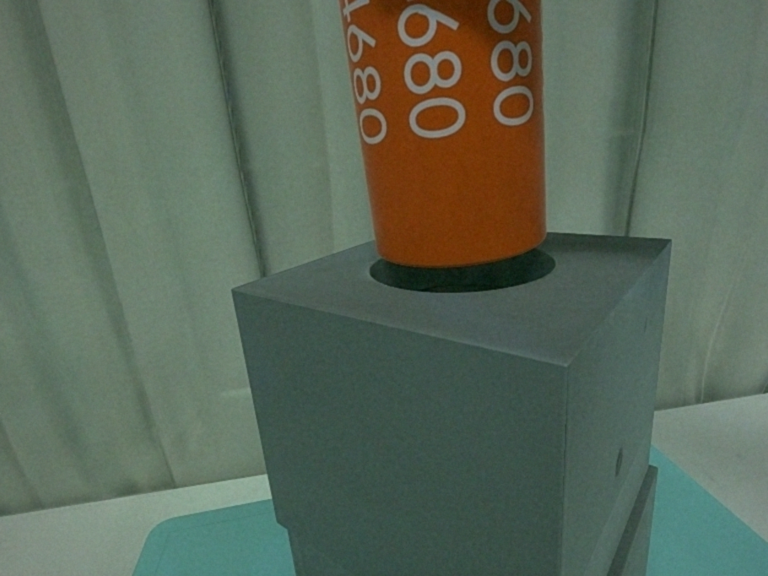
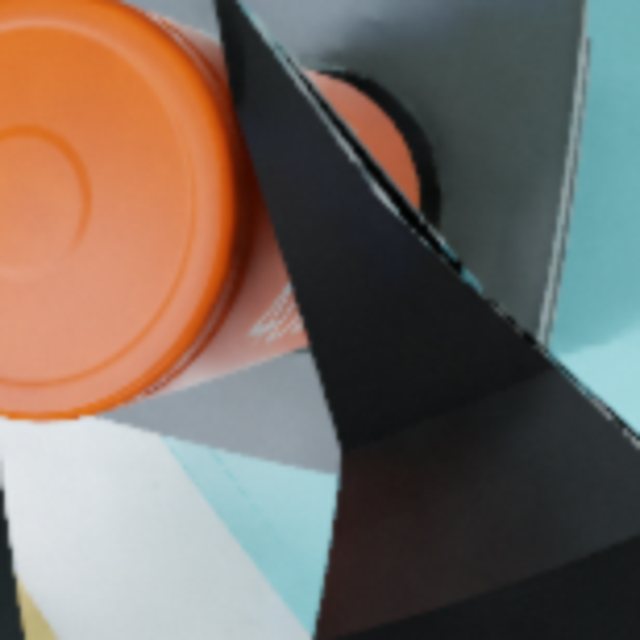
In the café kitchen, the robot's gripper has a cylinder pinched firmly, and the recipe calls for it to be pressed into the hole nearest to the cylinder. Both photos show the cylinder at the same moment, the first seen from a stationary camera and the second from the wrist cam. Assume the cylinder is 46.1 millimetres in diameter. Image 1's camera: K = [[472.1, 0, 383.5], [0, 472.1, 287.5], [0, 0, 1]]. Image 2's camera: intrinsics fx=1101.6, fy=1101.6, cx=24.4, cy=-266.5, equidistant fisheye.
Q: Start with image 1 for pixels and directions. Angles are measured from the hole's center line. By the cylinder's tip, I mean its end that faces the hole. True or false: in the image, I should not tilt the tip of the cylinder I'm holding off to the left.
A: False
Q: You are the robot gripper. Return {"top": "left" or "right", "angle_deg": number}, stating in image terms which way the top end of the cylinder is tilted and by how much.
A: {"top": "left", "angle_deg": 2.6}
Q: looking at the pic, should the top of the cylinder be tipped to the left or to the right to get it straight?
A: right
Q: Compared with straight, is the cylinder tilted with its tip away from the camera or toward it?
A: It's tilted with its tip away from the camera.
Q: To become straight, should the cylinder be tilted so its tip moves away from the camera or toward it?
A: It should be tilted so its tip moves toward the camera.
